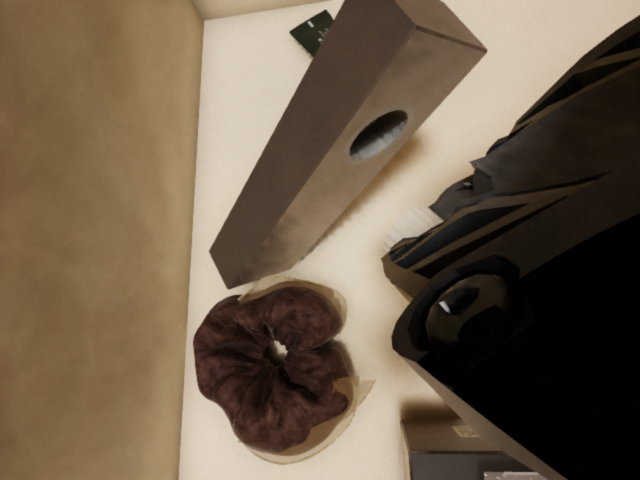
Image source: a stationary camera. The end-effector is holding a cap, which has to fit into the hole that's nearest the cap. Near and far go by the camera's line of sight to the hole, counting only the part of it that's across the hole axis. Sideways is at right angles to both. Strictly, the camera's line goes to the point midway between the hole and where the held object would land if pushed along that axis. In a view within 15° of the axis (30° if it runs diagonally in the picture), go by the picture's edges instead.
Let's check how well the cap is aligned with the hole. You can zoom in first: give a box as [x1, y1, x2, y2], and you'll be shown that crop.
[240, 60, 480, 300]
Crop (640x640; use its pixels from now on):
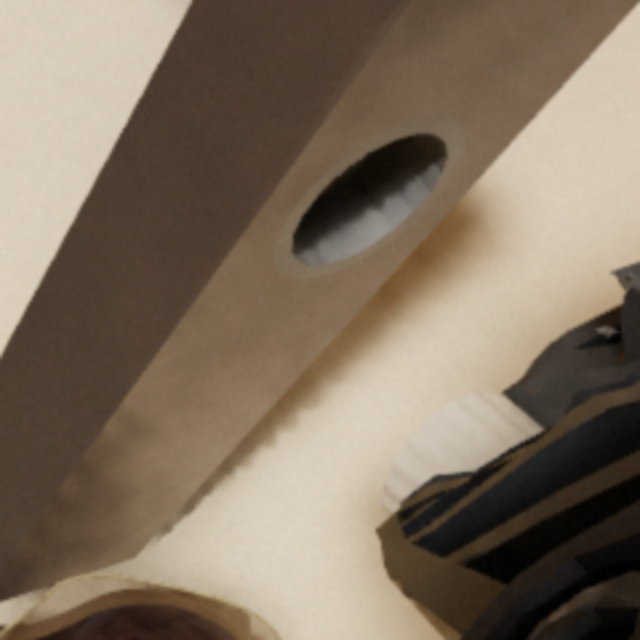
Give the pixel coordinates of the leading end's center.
[449, 464]
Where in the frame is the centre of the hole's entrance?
[369, 204]
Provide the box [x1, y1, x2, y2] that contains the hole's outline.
[292, 133, 446, 266]
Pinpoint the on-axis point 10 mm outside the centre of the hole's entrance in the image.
[423, 278]
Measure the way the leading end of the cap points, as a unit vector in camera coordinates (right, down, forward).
[-0.51, -0.56, 0.66]
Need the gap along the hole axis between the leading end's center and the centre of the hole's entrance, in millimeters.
28 mm
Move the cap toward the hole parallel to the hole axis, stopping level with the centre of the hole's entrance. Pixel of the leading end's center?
[291, 234]
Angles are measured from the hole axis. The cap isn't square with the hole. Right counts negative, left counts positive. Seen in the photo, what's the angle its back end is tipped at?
-15°
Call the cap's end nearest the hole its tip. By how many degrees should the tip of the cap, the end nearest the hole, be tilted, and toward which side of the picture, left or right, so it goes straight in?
15° to the right
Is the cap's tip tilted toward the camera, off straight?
No.
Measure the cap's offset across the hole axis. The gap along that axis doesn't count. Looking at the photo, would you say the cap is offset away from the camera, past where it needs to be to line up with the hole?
No
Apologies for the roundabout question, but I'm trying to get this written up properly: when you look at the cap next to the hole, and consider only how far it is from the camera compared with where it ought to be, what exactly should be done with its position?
Move it farther from the camera
